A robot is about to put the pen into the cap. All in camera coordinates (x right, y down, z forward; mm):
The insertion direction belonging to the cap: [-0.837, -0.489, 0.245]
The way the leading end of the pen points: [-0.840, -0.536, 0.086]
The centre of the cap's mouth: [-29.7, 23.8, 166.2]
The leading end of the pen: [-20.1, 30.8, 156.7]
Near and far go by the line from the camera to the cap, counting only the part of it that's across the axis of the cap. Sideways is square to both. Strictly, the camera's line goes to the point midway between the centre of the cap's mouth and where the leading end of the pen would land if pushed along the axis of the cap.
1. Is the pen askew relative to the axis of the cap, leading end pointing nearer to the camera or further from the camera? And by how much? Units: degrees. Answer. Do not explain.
Nearer, 9.5°
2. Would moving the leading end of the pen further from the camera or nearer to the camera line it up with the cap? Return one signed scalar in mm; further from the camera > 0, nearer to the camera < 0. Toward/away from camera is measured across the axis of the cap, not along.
5.9
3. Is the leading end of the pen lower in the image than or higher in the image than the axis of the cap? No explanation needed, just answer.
Lower
